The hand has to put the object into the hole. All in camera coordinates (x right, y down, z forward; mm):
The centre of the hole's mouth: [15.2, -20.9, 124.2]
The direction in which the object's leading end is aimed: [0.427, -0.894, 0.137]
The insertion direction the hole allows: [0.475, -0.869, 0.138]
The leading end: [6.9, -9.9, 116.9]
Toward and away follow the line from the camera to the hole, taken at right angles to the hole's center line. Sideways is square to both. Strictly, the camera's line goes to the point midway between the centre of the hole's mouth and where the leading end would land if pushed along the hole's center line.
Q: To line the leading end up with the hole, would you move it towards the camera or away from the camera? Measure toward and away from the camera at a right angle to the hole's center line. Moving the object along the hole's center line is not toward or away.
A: Away

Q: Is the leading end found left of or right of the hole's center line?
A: Left

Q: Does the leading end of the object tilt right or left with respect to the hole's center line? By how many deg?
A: Left, 3°
